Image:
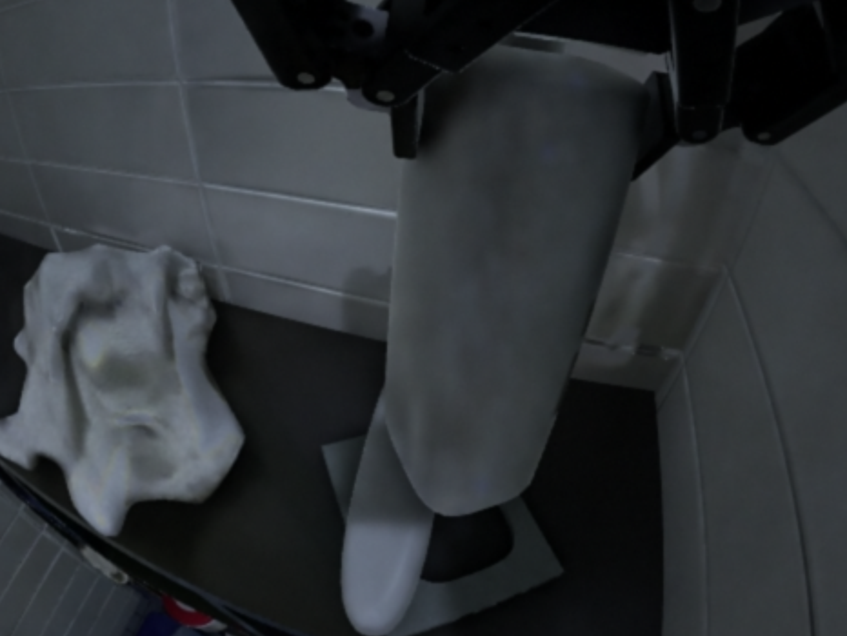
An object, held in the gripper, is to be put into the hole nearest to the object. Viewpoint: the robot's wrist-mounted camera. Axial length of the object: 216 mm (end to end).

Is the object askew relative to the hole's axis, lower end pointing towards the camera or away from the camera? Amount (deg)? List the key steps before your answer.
If it were straight, the object would be seen about 32° from end-on
It's seen about 40° from end-on
Its top leans 40 - 32 = 8° away from the camera, so its lower end points towards the camera
Final answer: Towards, 8°
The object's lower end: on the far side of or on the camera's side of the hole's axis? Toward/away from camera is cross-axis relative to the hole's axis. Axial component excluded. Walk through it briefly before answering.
Lower end at x=453, y=449, hole at x=443, y=507
Gap along the axis ≈ 35.6 mm
Pushed straight in, it lands at x=448, y=481
Its miss has a component of 25.9 px away from the camera
Scale that way ≈ 1.58 px/mm
Offset = 25.9 / 1.58 = 16.4 mm
Final answer: Far side
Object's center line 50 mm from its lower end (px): x=467, y=377
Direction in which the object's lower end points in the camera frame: [-0.09, 0.88, 0.46]
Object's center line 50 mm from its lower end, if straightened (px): x=462, y=389
